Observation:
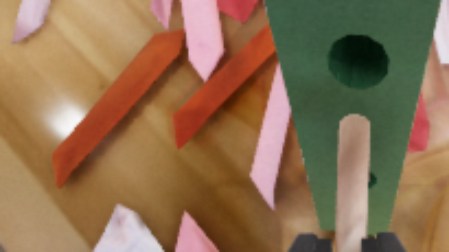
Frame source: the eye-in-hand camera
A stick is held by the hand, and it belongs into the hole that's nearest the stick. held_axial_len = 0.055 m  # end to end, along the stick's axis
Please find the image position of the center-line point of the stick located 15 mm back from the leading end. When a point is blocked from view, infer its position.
[352, 189]
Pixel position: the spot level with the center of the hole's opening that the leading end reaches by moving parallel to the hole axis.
[359, 88]
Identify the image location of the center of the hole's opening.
[357, 64]
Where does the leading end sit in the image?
[355, 121]
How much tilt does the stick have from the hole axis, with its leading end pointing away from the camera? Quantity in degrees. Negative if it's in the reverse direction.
-12
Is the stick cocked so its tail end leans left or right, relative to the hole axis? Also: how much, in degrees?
Right, 7 deg
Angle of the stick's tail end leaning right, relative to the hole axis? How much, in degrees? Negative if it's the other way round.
+7
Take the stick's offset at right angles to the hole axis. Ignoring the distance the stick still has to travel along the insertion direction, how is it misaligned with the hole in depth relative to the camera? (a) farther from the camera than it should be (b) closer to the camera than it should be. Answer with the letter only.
a
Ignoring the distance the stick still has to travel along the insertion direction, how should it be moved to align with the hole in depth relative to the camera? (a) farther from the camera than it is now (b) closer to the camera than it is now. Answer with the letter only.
b
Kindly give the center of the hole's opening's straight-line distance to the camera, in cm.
8.7 cm
